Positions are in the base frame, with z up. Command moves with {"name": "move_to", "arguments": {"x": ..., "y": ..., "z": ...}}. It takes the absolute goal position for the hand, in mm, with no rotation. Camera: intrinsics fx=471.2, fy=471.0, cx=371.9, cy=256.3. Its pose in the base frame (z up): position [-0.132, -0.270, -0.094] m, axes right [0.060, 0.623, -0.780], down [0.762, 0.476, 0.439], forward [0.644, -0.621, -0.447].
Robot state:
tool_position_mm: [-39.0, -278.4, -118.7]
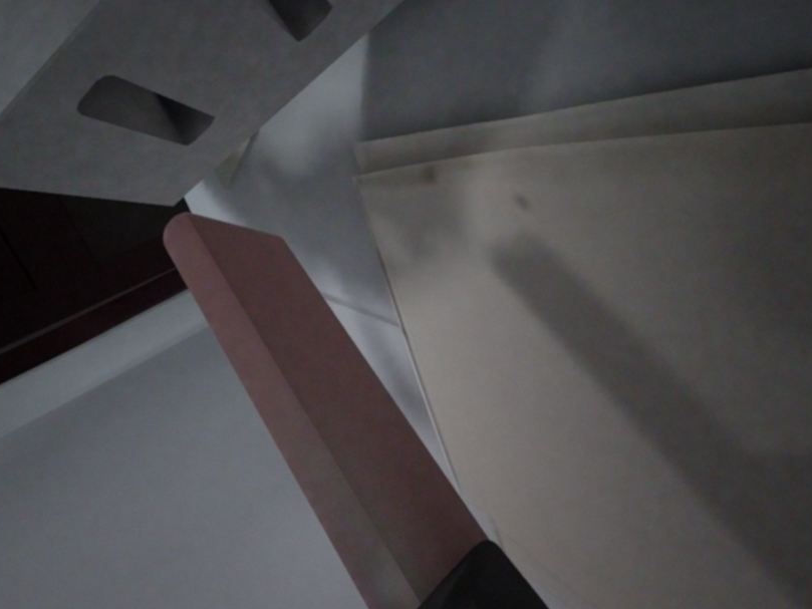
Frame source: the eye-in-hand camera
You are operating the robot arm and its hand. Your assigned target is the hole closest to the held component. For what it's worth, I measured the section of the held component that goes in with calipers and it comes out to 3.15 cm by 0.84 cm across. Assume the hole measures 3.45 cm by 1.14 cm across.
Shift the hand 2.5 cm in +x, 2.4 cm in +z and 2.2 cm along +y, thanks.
{"name": "move_to", "arguments": {"x": -14.0, "y": -256.4, "z": -94.7}}
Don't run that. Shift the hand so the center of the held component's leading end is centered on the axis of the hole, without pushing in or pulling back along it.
{"name": "move_to", "arguments": {"x": -35.1, "y": -281.0, "z": -120.4}}
